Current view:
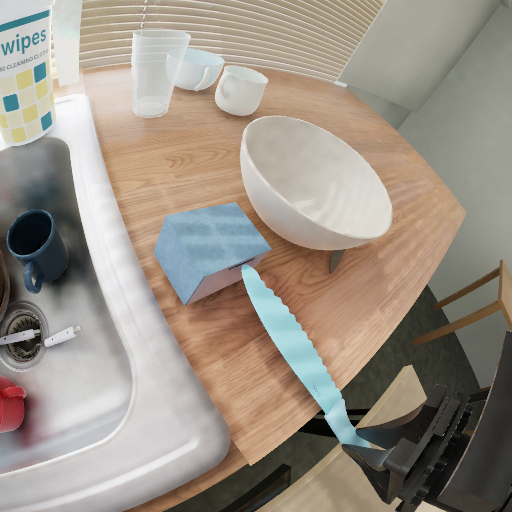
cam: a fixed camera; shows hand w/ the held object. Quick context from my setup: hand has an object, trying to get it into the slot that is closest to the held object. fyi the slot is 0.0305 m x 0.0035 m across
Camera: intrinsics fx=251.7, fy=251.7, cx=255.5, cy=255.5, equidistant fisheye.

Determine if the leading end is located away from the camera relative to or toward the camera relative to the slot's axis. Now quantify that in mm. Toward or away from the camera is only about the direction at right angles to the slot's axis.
Unclear from this view: probably between 9.0 mm toward and 5.0 mm away. A closer look or another angle would help.

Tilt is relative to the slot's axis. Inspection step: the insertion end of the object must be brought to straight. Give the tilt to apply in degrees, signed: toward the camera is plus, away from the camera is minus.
-13.6°

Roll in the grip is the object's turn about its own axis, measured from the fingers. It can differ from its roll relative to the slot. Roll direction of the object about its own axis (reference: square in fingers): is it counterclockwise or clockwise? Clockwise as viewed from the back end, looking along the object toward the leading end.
Clockwise
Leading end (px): (243, 264)
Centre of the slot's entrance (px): (242, 263)
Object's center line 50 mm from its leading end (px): (275, 317)
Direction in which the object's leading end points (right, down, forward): [-0.51, -0.86, 0.01]
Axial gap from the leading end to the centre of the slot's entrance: 1.2 mm
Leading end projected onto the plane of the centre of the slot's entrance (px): (242, 263)
